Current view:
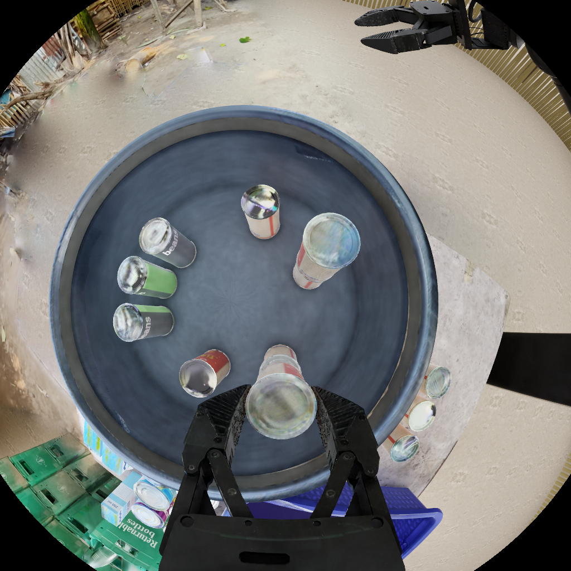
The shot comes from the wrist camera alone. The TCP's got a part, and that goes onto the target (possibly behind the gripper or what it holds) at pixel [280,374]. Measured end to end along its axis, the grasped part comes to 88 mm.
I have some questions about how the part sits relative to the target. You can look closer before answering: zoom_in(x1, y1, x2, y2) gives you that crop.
zoom_in(220, 340, 330, 450)
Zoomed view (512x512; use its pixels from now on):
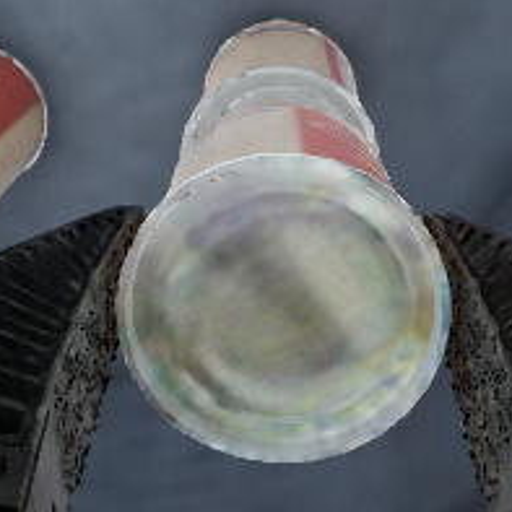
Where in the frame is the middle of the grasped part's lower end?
(280, 206)
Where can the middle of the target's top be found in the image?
(279, 161)
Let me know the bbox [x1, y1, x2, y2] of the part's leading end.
[169, 99, 391, 310]
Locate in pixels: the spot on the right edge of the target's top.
(379, 161)
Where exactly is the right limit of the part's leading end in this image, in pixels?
(391, 206)
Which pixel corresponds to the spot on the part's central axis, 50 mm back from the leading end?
(281, 257)
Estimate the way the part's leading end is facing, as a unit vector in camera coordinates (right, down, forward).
[-0.03, 0.22, 0.97]
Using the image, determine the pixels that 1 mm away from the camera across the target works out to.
3.7
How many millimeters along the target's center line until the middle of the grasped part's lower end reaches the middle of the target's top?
Unclear from this far: probably 28 to 58 mm. A closer look would help.
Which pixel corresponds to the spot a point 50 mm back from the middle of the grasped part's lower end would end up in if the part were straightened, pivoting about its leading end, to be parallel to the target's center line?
(279, 285)
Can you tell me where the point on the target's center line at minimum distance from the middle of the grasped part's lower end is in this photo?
(279, 196)
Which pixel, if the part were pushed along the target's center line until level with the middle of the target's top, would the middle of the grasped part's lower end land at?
(280, 170)
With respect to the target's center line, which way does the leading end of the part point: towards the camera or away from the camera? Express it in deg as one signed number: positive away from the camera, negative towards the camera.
6
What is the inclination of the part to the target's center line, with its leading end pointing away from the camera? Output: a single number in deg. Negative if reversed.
6
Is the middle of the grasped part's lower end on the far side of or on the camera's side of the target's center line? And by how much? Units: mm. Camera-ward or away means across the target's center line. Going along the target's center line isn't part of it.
Far side, 2.4 mm
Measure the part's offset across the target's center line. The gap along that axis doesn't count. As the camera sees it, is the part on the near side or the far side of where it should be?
the far side
